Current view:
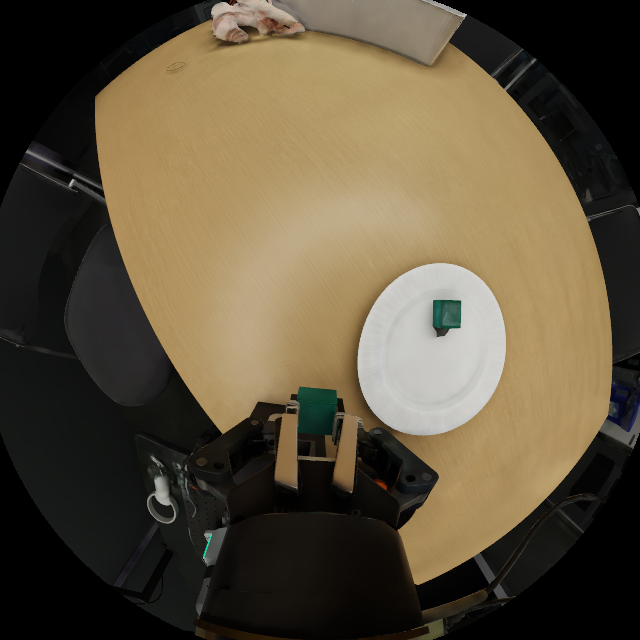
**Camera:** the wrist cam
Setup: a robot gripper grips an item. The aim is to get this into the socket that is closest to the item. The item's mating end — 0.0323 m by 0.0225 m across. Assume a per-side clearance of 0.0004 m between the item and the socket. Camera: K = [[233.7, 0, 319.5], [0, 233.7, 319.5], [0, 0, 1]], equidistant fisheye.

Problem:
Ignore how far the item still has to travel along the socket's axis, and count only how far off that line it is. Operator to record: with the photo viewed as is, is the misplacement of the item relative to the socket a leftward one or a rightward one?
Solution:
Rightward

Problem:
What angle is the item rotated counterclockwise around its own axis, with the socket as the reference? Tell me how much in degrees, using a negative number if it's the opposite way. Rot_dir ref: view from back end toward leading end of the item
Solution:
-2

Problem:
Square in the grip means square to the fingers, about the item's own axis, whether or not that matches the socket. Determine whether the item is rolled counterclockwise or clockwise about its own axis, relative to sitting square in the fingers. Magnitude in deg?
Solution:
2° clockwise

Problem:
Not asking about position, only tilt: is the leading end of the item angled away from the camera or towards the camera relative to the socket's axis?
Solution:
Away

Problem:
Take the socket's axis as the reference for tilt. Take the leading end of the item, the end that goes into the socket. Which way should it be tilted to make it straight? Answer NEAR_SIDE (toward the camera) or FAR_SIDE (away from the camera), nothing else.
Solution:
NEAR_SIDE

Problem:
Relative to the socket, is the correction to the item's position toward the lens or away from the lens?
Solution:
Toward the lens

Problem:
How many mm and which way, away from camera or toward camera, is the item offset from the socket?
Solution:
2.5 mm away from the camera.

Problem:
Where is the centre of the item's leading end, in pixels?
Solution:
(314,426)

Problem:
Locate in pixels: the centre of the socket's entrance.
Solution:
(292,447)

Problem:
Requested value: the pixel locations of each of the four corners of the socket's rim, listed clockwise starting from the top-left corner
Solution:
(276,438), (310,442), (310,456), (272,452)

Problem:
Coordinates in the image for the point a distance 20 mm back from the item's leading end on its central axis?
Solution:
(315,408)

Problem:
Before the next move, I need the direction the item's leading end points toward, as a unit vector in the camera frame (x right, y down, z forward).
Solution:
[-0.09, 0.97, 0.24]

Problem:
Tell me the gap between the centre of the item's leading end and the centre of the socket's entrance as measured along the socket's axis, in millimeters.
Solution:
24.0

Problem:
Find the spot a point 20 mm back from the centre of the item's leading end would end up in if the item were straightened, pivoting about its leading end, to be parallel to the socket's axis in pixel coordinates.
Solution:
(316,406)

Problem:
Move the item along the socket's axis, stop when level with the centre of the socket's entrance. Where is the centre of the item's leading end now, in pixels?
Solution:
(311,447)

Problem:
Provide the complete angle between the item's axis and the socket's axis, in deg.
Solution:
10
